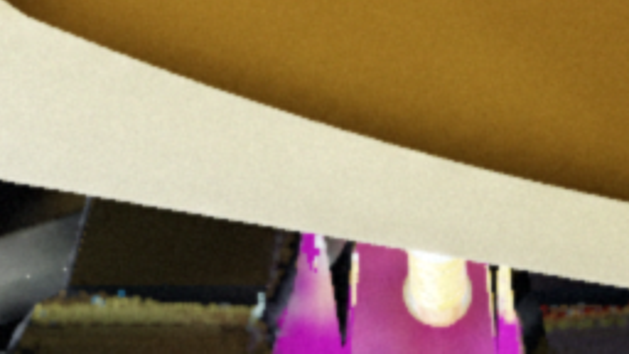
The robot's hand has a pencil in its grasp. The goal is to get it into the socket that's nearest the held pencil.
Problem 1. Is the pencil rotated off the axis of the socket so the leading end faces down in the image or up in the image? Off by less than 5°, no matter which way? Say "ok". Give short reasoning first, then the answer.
Leading end at (439, 310)
10 mm back along its center line: (437, 267)
If it were straight, that would be at (440, 292)
The difference has a component of 27.0 px up in the image
At about 7.36 px/mm, that's 27.0 / 7.36 = 3.7 mm
Its tail end leans asin(3.7 / 10) = 22° that way, so its leading end points down in the image
Final answer: down

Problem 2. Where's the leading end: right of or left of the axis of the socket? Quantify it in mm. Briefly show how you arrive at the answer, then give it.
Leading end at (439, 310), socket at (437, 291)
Gap along the axis ≈ 1.7 mm
Pushed straight in, it lands at (439, 312)
Its miss has a component of 1.5 px right
Scale that way ≈ 6.94 px/mm
Offset = 1.5 / 6.94 = 0.2 mm
Final answer: right, 0.2 mm

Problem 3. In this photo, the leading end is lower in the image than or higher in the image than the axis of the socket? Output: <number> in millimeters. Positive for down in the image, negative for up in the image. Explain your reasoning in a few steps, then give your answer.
Leading end at (439, 310), socket at (437, 291)
Gap along the axis ≈ 1.7 mm
Pushed straight in, it lands at (439, 312)
Its miss has a component of 21.5 px down in the image
Scale that way ≈ 6.98 px/mm
Offset = 21.5 / 6.98 = 3.1 mm
Final answer: 3.1

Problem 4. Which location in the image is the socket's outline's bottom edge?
(438, 321)

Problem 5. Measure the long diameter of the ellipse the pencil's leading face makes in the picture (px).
47 px

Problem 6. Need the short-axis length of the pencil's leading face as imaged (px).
40 px

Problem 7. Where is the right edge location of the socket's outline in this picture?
(467, 291)

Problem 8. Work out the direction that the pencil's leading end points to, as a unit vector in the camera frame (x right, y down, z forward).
[0.05, 0.76, 0.65]

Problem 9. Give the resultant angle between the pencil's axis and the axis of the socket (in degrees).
22°
